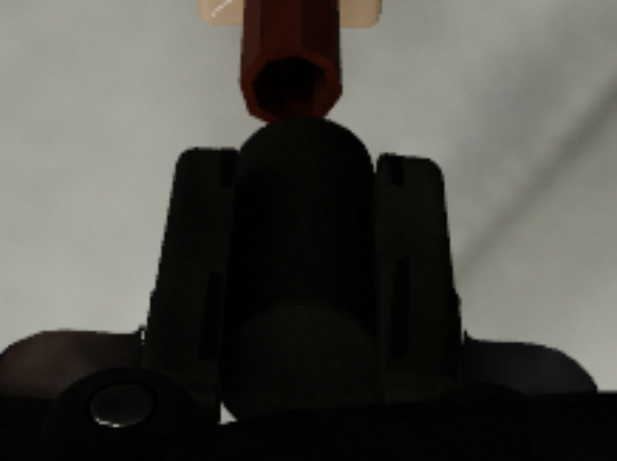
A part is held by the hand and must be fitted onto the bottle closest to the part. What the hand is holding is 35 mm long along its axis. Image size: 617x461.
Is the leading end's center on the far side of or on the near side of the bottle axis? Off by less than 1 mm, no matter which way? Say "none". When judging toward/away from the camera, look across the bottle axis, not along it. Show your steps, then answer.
Leading end at (303, 177), bottle at (290, 88)
Gap along the axis ≈ 11.4 mm
Pushed straight on, it lands at (303, 118)
Its miss has a component of 30.7 px to the far side
Scale that way ≈ 6.66 px/mm
Offset = 30.7 / 6.66 = 4.6 mm
So: Far side

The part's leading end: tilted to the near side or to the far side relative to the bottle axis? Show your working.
If it were straight, the part would be seen about 38° from end-on
It's seen about 33° from end-on
Its rear end leans 38 - 33 = 5° to the near side, so its leading end points to the far side
So: Far side

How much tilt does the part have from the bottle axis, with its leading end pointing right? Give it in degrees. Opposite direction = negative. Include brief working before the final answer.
Leading end at (303, 177)
30 mm back along its center line: (300, 344)
If it were straight, that would be at (303, 366)
The difference has a component of 2.5 px left
At about 10.03 px/mm, that's 2.5 / 10.03 = 0.2 mm
Its rear end leans asin(0.2 / 30) = 0° that way
So: 0

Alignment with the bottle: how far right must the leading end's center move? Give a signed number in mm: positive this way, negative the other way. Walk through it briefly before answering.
Leading end at (303, 177), bottle at (290, 88)
Gap along the axis ≈ 11.4 mm
Pushed straight on, it lands at (303, 118)
Its miss has a component of 12.4 px right
Scale that way ≈ 8.11 px/mm
Offset = 12.4 / 8.11 = 1.5 mm
So: -1.5

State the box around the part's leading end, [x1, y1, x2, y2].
[231, 115, 374, 237]

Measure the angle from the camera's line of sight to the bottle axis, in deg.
35°
